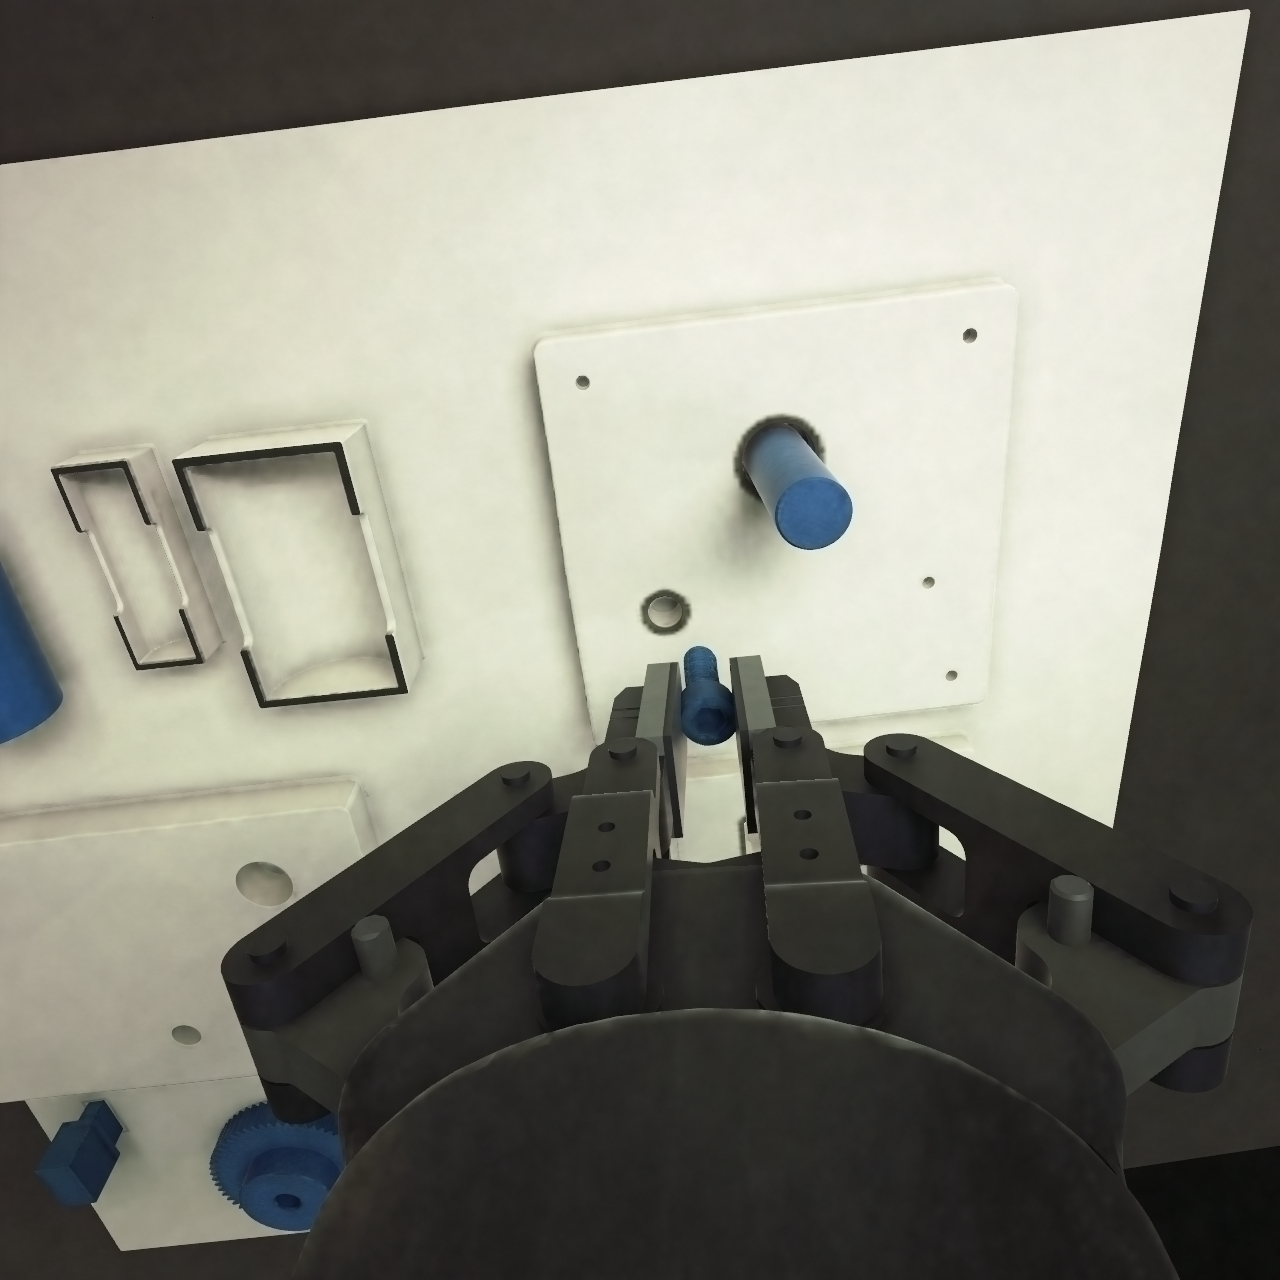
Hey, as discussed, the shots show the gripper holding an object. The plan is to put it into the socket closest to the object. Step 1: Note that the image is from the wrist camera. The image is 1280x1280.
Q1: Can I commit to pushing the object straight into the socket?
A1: No. Move the object 6.5 mm left and 2.9 mm toward the camera. Then push it straight in.
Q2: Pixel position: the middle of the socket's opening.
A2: (665, 612)
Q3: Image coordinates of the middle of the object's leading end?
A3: (699, 660)
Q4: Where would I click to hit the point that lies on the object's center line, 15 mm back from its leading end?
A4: (704, 691)
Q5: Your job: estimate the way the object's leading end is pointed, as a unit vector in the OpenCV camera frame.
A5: [-0.01, -0.45, 0.89]
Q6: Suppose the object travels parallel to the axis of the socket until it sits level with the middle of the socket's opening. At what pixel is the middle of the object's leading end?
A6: (691, 618)
